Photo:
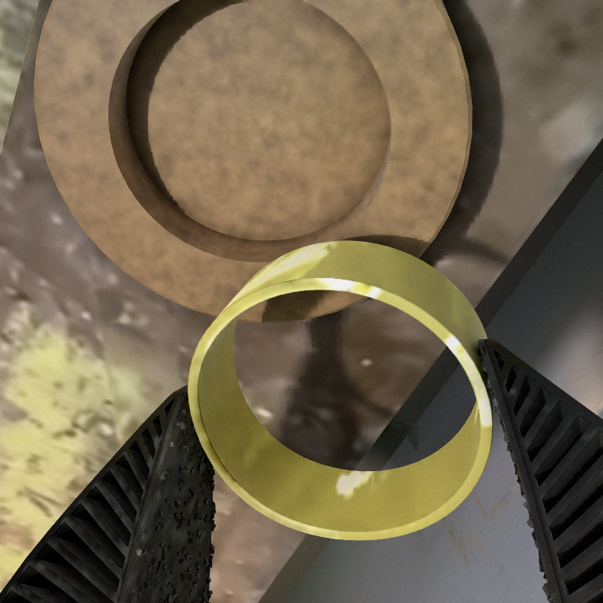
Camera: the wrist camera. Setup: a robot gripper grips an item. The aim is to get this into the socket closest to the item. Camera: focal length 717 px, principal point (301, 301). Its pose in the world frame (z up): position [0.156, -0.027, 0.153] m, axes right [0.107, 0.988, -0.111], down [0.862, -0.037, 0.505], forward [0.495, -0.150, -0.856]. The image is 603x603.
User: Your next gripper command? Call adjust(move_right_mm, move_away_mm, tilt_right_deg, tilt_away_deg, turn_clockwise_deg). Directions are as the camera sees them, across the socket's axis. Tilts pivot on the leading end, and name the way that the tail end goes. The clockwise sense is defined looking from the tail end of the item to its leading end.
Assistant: adjust(-29.6, -33.7, 9, 6, 0)
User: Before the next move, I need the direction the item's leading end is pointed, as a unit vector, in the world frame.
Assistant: [0.15, 0.11, -0.98]
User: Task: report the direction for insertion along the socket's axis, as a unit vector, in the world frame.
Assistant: [0.00, 0.00, -1.00]
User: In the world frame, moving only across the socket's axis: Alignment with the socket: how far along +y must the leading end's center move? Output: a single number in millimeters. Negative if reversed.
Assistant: -17.3
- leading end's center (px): (352, 366)
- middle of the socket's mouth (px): (247, 137)
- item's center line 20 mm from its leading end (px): (332, 420)
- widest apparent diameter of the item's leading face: 271 px
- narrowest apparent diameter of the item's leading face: 233 px
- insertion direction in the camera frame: [0.11, -0.51, 0.86]
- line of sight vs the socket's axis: 21 deg
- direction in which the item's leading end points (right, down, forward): [0.23, -0.37, 0.90]
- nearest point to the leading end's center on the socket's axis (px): (231, 166)
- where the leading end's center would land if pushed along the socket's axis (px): (356, 323)
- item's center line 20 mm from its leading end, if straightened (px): (346, 435)
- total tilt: 11 deg
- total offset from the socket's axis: 44.8 mm
